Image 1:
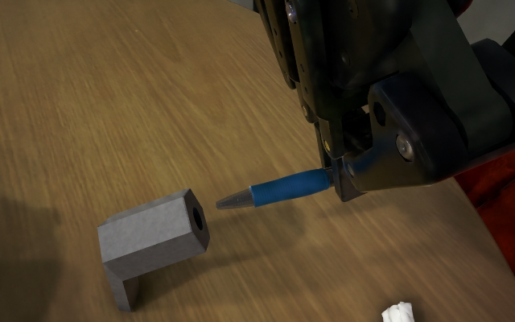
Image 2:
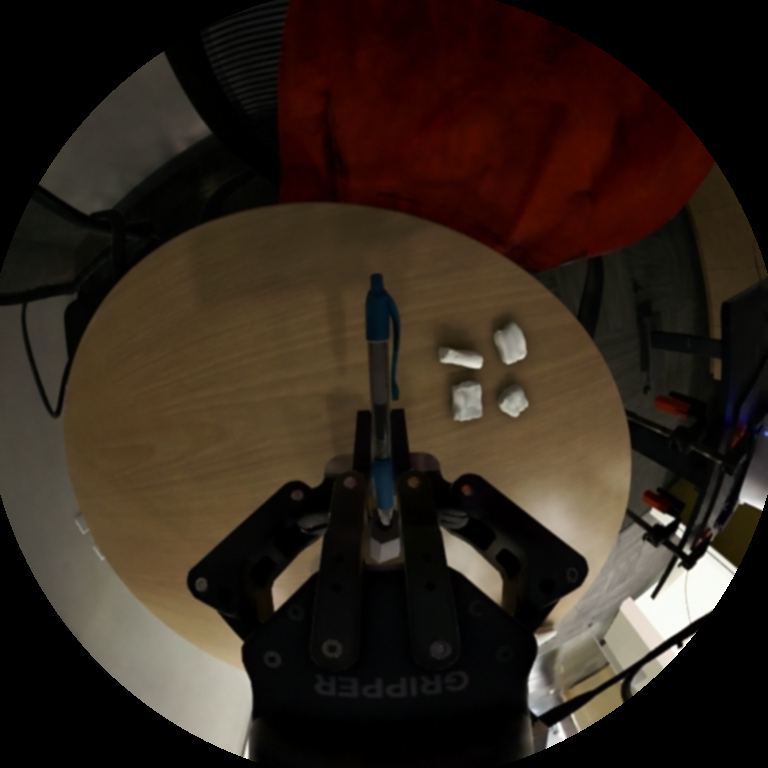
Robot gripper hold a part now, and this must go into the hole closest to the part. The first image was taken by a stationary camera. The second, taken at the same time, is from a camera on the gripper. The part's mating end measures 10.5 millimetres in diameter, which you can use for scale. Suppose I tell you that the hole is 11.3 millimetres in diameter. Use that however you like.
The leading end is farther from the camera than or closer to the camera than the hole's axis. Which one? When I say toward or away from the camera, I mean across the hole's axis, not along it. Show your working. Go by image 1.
Image 1: leading end at (215, 206), hole at (197, 218)
Image 2: leading end at (386, 523), hole at (384, 523)
Let g be the gap along the axis, d the offset away from image 1's camera, and s the offset downward in image 1
s ≈ -2.7 mm
In image 1 it looks 9.3 mm out along the axis: 0.97 g + 0.26 d = 9.3
In image 2 it looks 0.9 mm across the axis (right is positive): -0.69 d + 0.73 s = 0.9
Solving: g = 10.7 mm, d = -4.2 mm
Final answer: Closer
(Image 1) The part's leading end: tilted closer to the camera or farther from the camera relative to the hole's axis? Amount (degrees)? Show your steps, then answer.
If it were straight, the part would be seen about 78° from end-on
It's seen about 93° from end-on
Its rear end leans 93 - 78 = 15° farther from the camera, so its leading end points closer to the camera
Final answer: Closer, 15°
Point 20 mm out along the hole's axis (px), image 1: (238, 204)
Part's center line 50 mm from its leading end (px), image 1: (318, 180)
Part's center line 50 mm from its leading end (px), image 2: (383, 460)
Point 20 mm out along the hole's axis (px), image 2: (386, 509)
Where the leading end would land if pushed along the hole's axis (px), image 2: (385, 530)
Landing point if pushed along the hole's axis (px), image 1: (193, 213)
